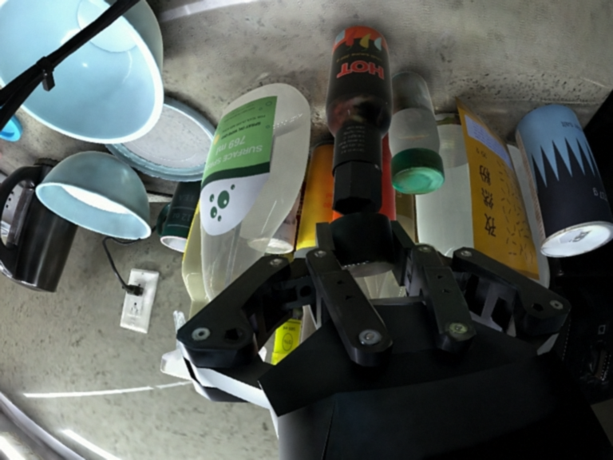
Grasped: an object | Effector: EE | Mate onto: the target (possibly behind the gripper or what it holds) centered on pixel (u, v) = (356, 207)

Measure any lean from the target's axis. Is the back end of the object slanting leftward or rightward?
It slants rightward.

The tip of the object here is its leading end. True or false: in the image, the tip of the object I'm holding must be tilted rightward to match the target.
True

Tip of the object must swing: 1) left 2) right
2

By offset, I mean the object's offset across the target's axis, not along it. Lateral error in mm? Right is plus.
1.8 mm
